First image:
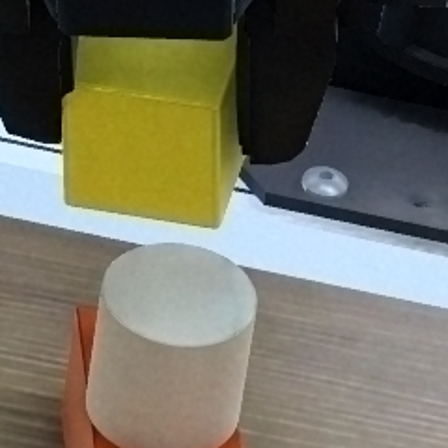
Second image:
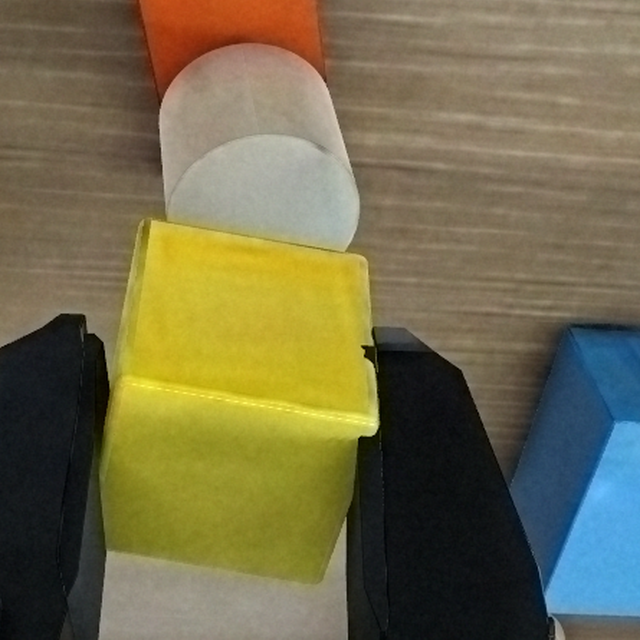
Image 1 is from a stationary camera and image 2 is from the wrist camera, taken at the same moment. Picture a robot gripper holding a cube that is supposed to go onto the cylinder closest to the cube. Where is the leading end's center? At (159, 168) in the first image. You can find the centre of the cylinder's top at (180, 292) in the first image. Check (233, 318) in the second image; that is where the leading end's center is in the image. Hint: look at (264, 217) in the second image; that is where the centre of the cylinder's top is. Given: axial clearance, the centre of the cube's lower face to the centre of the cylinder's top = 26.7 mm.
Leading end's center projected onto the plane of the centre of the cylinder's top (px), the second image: (217, 203)
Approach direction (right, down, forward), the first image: [-0.16, 0.72, 0.67]
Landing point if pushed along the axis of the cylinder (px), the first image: (143, 277)
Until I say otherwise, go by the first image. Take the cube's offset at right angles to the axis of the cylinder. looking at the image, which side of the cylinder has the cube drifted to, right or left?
left
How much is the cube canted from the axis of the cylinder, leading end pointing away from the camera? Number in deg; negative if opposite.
2
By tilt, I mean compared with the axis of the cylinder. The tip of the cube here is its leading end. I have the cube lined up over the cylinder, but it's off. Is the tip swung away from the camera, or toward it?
Away from the camera.
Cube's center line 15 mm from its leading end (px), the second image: (229, 399)
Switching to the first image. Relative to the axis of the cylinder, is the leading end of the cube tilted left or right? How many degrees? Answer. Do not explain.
7° right
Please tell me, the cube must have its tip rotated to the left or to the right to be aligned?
To the left.
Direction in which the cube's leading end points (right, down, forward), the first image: [-0.04, 0.71, 0.70]
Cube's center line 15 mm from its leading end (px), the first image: (159, 105)
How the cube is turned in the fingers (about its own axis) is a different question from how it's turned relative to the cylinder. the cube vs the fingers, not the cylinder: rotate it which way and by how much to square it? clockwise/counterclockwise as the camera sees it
counterclockwise, 11°
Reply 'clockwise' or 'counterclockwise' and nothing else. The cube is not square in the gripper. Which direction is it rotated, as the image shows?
clockwise
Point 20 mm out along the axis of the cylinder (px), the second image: (280, 301)
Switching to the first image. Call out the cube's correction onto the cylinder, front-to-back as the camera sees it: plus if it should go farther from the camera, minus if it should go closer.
-2.6 mm
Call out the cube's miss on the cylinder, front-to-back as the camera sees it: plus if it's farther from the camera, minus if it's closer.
+2.6 mm
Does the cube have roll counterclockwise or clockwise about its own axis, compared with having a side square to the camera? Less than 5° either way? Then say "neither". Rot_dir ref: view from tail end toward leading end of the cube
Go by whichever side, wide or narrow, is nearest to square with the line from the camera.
Clockwise
